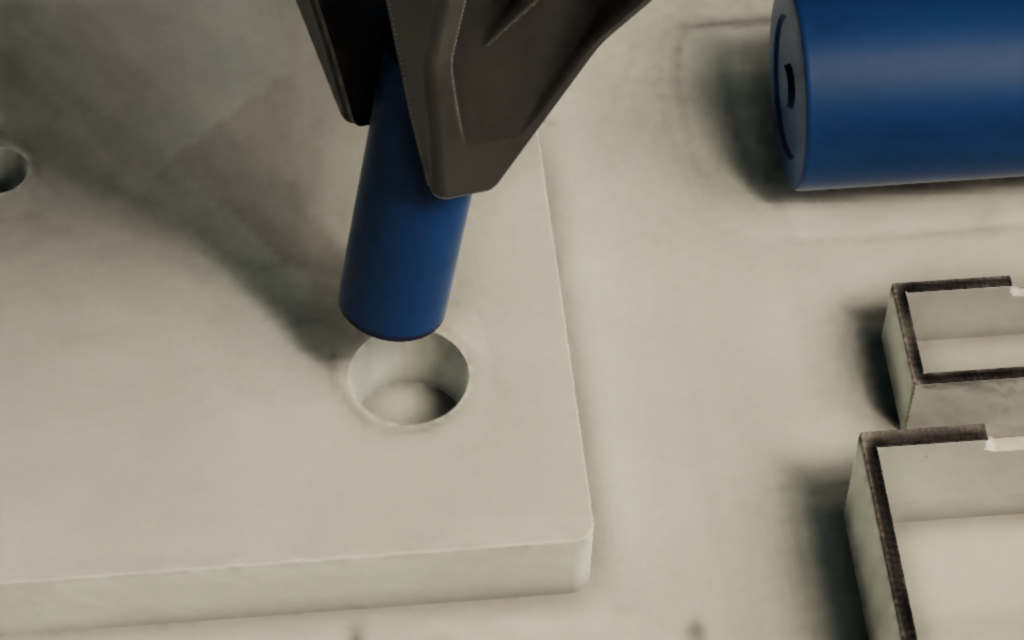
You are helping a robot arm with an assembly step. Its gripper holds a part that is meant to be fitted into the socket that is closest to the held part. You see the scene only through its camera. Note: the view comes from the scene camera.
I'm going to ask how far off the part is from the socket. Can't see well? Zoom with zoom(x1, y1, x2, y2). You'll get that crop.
zoom(170, 160, 550, 540)
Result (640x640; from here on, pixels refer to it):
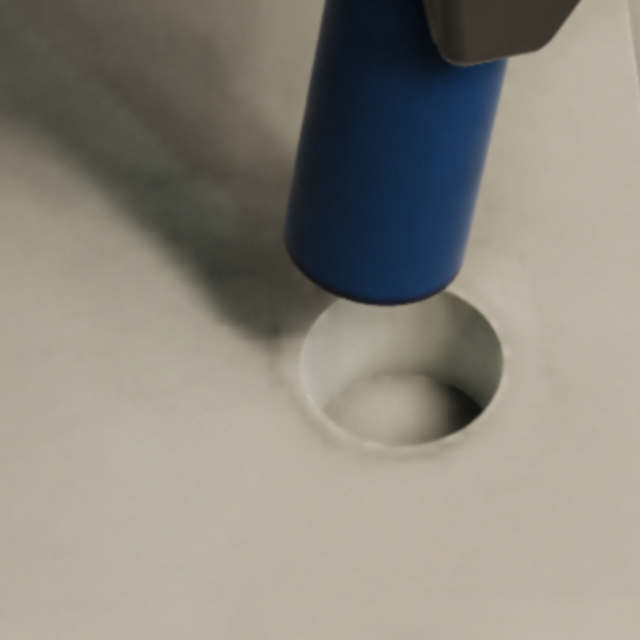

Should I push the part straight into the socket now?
No. Swing the part's upper end 9° to the left and 7° nearer to the camera, pivoting on its lower end. Shift the part 2 mm to the right and 3 mm nearer to the camera. Then slide it straight in.

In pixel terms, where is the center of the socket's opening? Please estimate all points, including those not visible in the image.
(401, 361)

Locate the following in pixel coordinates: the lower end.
(373, 243)

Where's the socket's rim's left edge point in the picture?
(301, 362)

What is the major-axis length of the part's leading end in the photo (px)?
184

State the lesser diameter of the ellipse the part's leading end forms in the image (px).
129

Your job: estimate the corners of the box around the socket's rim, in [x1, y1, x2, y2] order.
[302, 283, 500, 443]

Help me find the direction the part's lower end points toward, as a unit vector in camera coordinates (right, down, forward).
[-0.17, 0.70, 0.70]

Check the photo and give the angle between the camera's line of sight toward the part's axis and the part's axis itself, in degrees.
45

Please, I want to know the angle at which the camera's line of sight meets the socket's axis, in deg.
36

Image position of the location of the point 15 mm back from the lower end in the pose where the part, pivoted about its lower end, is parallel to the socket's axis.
(372, 132)

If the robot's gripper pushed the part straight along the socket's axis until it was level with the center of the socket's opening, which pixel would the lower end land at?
(374, 338)

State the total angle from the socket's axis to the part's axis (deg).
11
